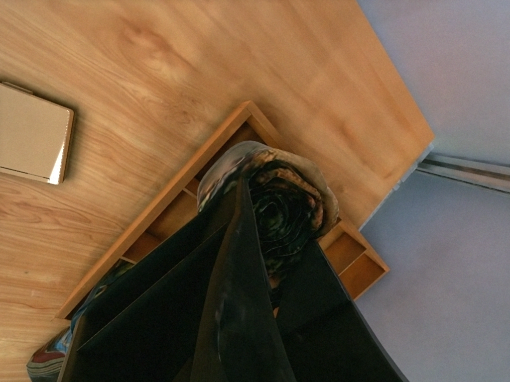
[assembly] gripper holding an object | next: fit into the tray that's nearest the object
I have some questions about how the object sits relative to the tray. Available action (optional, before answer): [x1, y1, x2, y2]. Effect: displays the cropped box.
[80, 10, 340, 270]
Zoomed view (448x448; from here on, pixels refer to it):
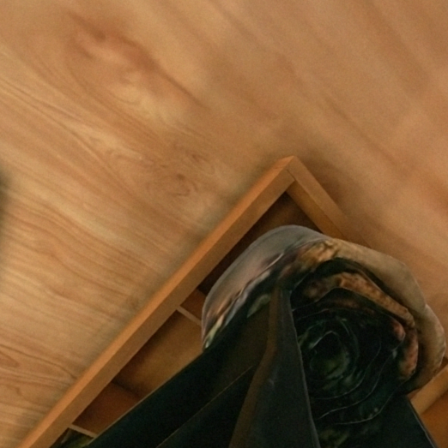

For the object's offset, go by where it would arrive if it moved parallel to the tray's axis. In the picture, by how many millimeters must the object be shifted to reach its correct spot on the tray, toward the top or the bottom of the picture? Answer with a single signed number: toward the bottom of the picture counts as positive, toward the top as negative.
-7 mm

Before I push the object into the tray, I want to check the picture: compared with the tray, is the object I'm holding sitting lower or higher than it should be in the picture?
lower

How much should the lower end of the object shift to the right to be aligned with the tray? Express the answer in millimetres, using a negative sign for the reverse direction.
3
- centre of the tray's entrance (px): (294, 296)
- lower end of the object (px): (290, 311)
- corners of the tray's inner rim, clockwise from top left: (295, 178), (389, 288), (293, 385), (178, 305)
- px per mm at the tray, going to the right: 1.8
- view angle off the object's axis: 26.4°
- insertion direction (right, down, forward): [-0.28, -0.38, 0.88]
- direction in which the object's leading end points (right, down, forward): [-0.29, -0.36, 0.89]
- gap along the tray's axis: 3 mm
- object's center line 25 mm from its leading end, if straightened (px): (304, 332)
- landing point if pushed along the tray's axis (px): (289, 309)
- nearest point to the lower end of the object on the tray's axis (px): (295, 298)
